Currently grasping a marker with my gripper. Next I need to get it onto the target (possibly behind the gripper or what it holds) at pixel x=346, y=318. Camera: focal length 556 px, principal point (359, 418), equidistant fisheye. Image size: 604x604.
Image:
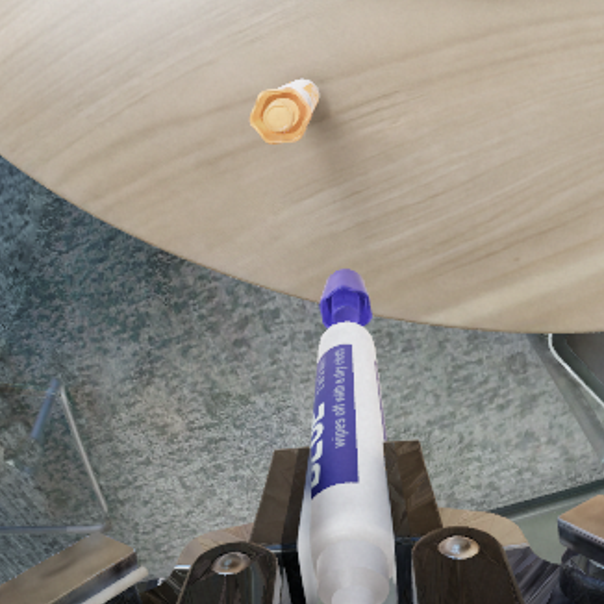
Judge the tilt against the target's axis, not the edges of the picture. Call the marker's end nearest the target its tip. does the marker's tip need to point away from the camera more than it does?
no
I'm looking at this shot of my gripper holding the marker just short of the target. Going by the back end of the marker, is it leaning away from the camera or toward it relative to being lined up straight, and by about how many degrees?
Toward the camera, 5°
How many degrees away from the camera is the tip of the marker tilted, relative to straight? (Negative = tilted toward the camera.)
5°
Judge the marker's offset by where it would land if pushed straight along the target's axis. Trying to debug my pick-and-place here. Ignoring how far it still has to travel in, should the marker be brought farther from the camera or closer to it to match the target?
Farther
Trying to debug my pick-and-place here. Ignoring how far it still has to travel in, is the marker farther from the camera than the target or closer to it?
Closer
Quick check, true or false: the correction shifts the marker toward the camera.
False
